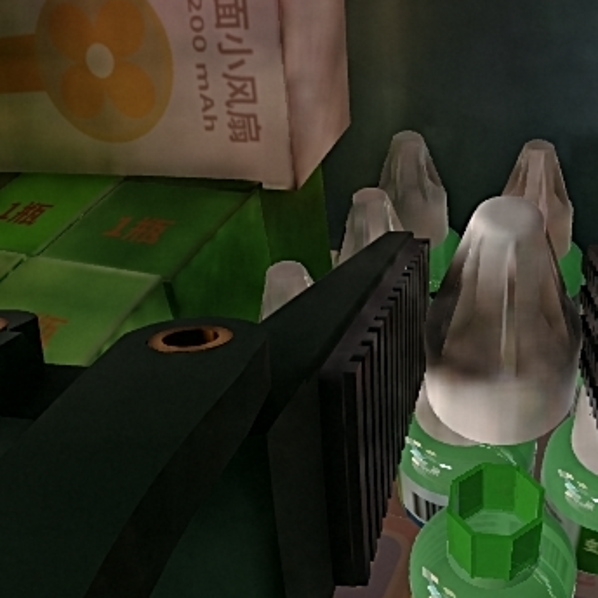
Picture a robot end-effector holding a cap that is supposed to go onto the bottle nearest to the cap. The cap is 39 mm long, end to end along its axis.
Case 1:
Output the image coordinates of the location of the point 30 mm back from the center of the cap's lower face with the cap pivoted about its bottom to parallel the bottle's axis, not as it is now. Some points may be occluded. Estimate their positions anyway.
(507, 241)
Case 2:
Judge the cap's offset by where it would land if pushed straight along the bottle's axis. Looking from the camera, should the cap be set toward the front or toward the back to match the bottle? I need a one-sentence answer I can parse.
It should be set toward the front.
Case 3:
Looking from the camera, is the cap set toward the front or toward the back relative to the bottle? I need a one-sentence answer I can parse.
It is set toward the back.
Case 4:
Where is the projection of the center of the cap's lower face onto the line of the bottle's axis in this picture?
(502, 390)
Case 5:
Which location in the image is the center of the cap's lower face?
(500, 382)
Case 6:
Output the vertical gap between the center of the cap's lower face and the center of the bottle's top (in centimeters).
3.26 cm
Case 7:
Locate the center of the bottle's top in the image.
(496, 500)
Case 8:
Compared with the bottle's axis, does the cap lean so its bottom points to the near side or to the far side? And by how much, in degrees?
Far side, 8.9°
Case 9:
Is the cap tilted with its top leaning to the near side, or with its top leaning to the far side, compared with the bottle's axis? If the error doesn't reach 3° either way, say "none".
Near side
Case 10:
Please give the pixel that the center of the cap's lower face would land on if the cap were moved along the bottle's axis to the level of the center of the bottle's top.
(495, 492)
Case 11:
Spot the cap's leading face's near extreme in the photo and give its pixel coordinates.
(497, 445)
